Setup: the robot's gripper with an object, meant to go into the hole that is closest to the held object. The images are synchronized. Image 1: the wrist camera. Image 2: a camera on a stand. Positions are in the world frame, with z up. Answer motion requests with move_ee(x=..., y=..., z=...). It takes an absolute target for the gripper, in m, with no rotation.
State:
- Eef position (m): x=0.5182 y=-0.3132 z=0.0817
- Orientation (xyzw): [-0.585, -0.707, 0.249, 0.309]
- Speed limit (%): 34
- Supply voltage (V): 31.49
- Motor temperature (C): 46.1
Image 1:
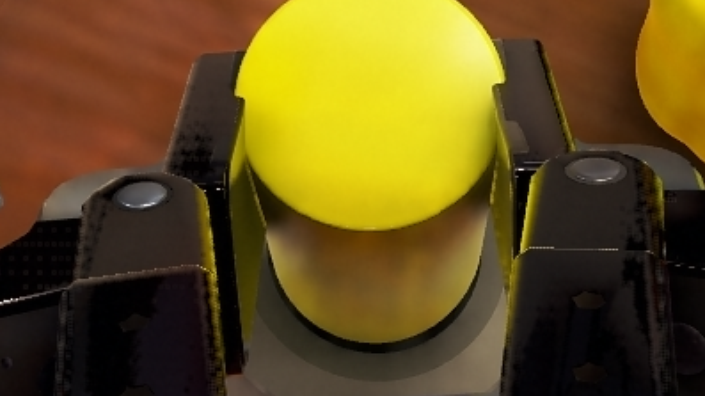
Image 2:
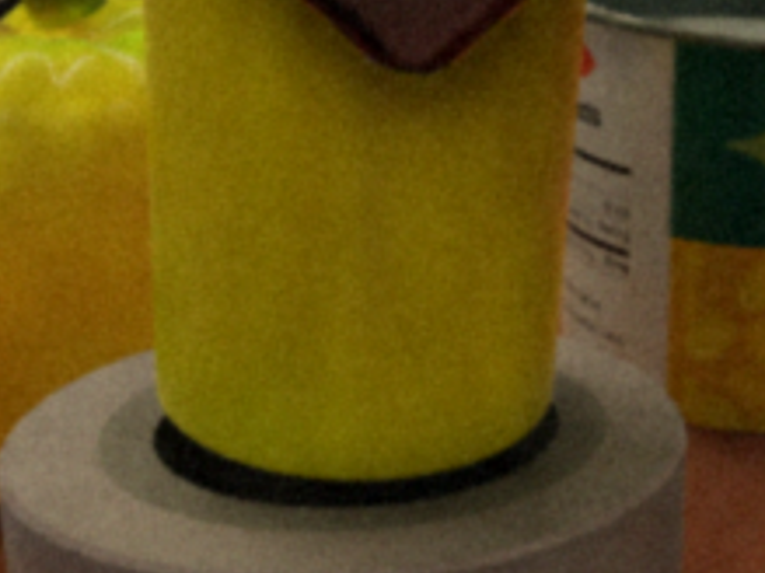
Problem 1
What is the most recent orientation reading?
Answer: [-0.585, -0.707, 0.249, 0.309]

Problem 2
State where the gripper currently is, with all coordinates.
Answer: x=0.5182 y=-0.3132 z=0.0817
